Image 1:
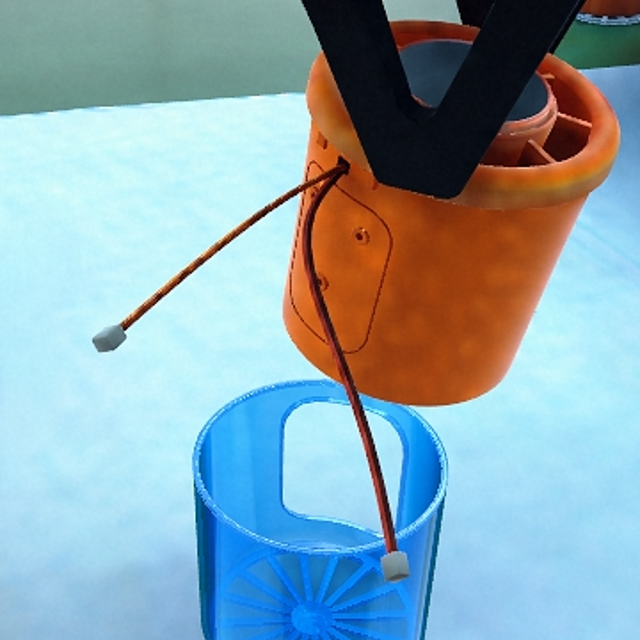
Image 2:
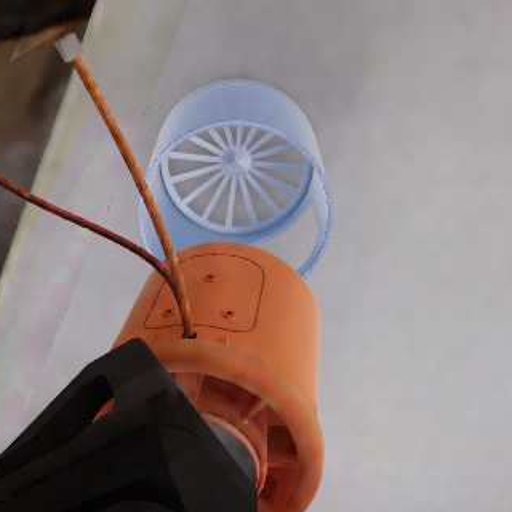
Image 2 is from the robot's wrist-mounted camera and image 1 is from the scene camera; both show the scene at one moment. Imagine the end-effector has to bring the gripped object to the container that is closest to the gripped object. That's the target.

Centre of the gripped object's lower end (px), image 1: [397, 325]
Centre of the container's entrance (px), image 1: [319, 459]
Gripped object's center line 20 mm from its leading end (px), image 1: [419, 250]
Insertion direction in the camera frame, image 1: [0.02, 0.81, 0.59]
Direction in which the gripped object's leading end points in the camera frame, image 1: [-0.13, 0.76, 0.64]
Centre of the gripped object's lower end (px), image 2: [228, 323]
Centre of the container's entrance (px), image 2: [235, 218]
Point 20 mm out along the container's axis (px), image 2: [234, 246]
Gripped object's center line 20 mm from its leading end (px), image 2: [216, 366]
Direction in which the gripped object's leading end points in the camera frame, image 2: [0.16, -0.59, 0.79]
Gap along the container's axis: 31 mm
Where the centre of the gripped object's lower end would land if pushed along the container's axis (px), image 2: [229, 275]
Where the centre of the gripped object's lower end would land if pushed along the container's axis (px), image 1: [387, 434]
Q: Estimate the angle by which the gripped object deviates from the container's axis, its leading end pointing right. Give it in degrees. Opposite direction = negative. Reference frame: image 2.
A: 7
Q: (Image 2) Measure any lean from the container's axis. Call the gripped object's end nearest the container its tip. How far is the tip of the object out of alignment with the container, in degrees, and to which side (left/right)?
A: 7 degrees, right
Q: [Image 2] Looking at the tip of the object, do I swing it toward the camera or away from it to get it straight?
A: Away
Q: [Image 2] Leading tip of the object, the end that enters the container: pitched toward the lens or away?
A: Toward the lens
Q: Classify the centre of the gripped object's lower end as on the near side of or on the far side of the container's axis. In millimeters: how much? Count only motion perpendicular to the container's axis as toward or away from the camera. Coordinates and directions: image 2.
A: 18 mm to the far side
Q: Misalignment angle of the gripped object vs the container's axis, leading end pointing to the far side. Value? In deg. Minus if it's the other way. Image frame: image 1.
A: 2
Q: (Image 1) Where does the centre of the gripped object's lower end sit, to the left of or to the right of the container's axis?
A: Right
